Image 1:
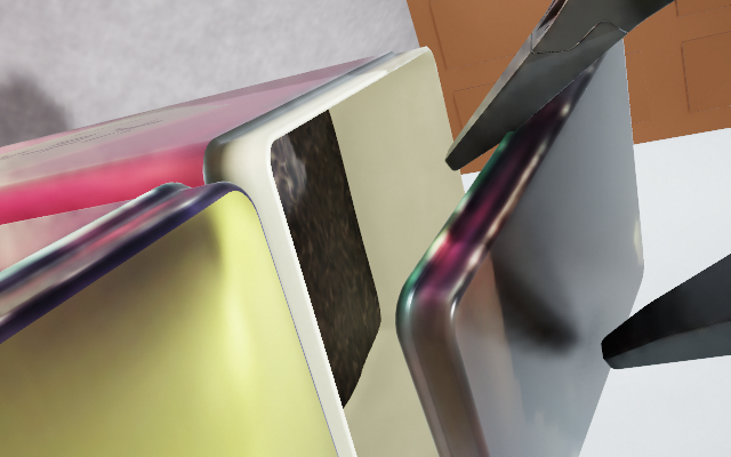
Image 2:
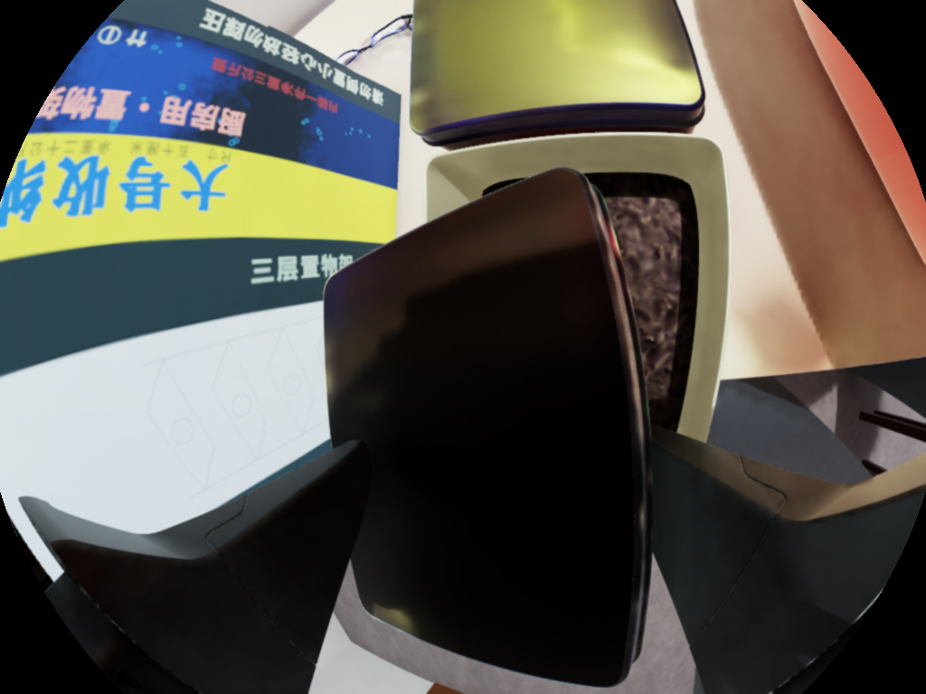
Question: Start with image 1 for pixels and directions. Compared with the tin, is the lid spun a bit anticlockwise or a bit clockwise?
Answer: anticlockwise
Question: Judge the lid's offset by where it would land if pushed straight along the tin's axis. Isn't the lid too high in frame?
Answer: No
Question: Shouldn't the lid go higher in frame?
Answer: Yes
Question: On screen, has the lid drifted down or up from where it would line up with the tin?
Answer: Down
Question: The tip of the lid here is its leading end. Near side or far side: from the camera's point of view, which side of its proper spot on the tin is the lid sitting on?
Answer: Far side
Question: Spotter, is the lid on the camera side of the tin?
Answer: No
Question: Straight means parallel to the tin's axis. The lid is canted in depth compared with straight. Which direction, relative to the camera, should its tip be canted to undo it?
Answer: Toward the camera
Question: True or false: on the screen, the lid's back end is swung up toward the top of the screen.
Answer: False
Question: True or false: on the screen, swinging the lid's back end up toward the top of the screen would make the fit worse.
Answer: False
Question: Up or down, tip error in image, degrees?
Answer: Up 13°
